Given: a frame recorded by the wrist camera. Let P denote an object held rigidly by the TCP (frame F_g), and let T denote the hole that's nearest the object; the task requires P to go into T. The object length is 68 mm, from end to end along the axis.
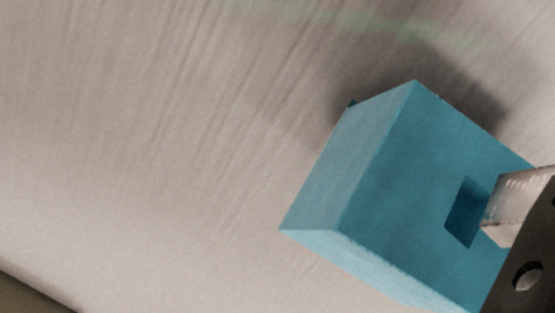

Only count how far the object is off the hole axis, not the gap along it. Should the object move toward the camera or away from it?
away

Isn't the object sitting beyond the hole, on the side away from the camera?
No

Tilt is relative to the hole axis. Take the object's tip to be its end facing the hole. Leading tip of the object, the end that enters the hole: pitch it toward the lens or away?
Away

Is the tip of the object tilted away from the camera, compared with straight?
No
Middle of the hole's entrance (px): (467, 211)
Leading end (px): (499, 210)
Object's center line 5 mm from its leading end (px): (514, 209)
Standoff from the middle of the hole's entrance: 21.6 mm
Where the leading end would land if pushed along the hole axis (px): (450, 213)
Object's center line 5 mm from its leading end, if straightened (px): (513, 210)
